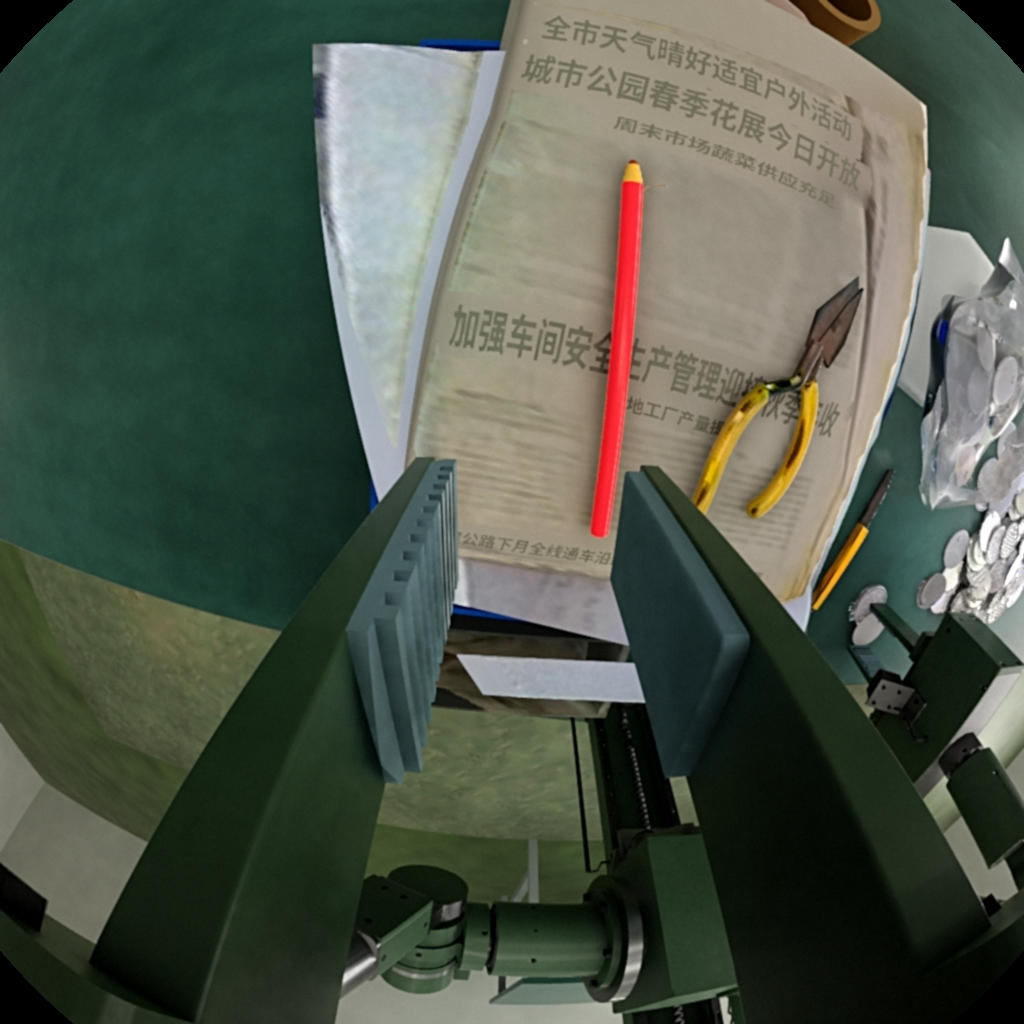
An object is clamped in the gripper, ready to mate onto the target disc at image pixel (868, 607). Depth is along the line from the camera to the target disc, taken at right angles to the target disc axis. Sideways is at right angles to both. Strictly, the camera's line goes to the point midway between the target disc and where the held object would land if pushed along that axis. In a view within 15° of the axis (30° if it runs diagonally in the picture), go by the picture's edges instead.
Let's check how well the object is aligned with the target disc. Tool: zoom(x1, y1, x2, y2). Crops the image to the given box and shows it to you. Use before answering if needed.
zoom(790, 560, 940, 710)
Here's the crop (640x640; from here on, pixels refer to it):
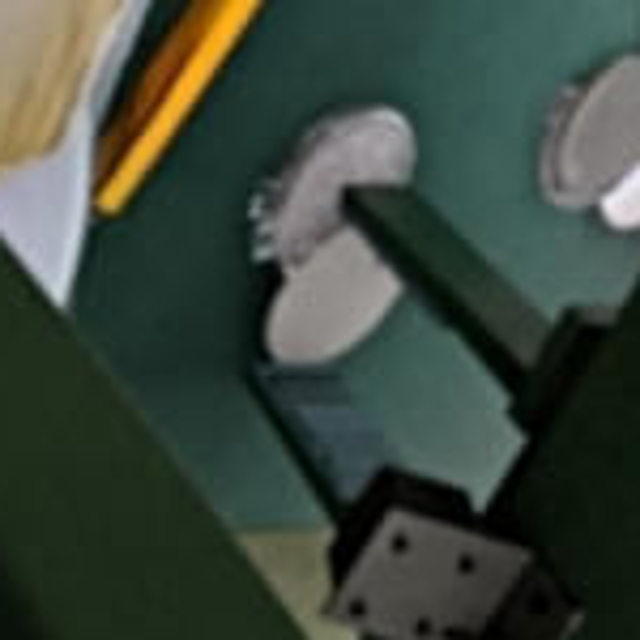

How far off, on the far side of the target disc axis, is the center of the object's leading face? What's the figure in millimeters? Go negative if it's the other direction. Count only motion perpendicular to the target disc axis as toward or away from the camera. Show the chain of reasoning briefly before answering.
Leading end at (333, 286), target disc at (335, 200)
Gap along the axis ≈ 2.1 mm
Pushed straight on, it lands at (328, 280)
Its miss has a component of 48.9 px away from the camera
Scale that way ≈ 2.36 px/mm
Offset = 48.9 / 2.36 = 20.7 mm
Answer: 20.7
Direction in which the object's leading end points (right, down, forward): [0.02, -0.42, 0.91]
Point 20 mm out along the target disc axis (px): (384, 253)
